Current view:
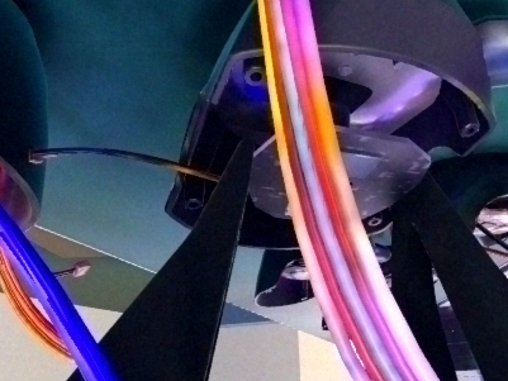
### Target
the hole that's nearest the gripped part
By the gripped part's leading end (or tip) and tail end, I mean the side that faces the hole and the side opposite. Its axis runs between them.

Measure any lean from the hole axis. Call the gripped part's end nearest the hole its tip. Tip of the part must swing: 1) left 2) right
1
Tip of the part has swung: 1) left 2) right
2
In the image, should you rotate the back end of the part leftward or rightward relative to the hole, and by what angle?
Rightward, 7.2°
